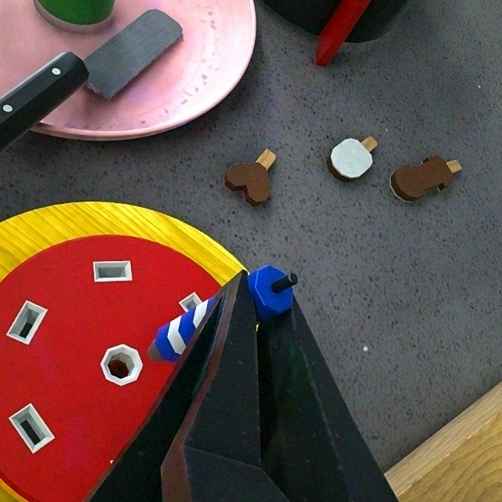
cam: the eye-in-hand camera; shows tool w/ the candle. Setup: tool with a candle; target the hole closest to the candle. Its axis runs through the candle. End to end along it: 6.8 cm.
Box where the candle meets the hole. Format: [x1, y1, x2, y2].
[110, 300, 230, 420]
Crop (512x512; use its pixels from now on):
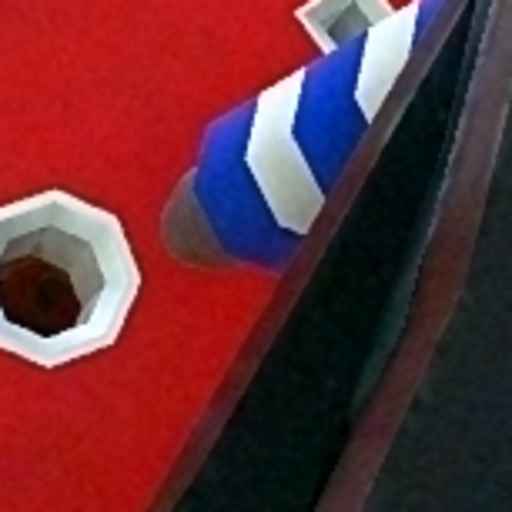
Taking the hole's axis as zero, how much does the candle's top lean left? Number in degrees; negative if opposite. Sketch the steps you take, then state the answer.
Bottom at (193, 230)
20 mm back along its center line: (334, 153)
If it were straight, that would be at (260, 158)
The difference has a component of 76.4 px right
At about 14.25 px/mm, that's 76.4 / 14.25 = 5.4 mm
Its top leans asin(5.4 / 20) = 16° that way, so its bottom points left
So: -16
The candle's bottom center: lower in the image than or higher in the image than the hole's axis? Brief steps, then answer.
Bottom at (193, 230), hole at (52, 277)
Gap along the axis ≈ 29.5 mm
Pushed straight in, it lands at (113, 316)
Its miss has a component of 33.3 px toward the bottom of the picture
Scale that way ≈ 11.8 px/mm
Offset = 33.3 / 11.8 = 2.8 mm
So: Lower
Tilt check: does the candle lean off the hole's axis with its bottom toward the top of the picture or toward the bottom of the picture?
Down
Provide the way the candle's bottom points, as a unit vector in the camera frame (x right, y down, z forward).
[-0.60, 0.39, 0.70]
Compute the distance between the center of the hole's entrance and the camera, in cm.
22.3 cm
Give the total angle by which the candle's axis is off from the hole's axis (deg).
16°
